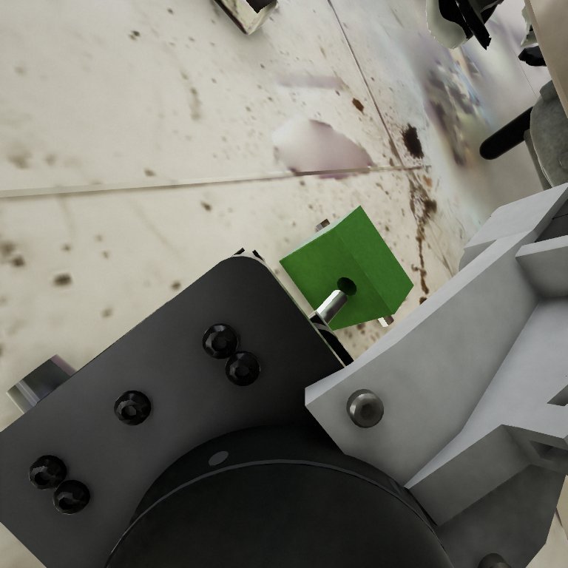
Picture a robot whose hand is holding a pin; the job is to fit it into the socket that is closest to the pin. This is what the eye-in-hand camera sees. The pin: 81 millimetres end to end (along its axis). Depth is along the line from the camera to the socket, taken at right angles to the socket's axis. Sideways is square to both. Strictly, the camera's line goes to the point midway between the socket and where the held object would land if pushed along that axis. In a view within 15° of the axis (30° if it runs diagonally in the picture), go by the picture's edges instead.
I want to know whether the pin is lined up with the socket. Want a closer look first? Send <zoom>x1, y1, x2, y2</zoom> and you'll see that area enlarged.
<zoom>280, 240, 380, 340</zoom>
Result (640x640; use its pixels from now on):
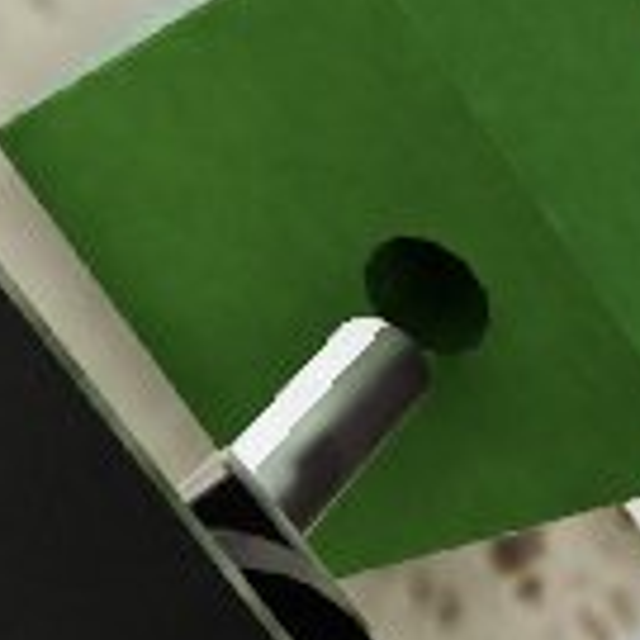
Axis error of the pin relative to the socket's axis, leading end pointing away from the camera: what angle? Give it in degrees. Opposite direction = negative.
-4
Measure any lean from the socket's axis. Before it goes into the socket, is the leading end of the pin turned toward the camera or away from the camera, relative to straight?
toward
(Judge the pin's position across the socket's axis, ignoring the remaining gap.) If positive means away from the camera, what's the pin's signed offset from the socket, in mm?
+7.7 mm
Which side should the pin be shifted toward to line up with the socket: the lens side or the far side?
the lens side
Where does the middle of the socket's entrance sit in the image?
(426, 296)
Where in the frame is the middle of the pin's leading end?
(384, 361)
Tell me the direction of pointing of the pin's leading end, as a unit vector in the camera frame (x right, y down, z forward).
[0.60, -0.56, 0.57]
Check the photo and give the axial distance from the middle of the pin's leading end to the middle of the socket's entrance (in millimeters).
1.5 mm
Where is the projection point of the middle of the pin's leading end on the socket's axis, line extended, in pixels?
(417, 306)
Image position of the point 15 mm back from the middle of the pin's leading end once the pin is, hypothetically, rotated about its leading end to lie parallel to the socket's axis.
(295, 461)
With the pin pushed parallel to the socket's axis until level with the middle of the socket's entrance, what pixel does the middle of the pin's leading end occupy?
(392, 351)
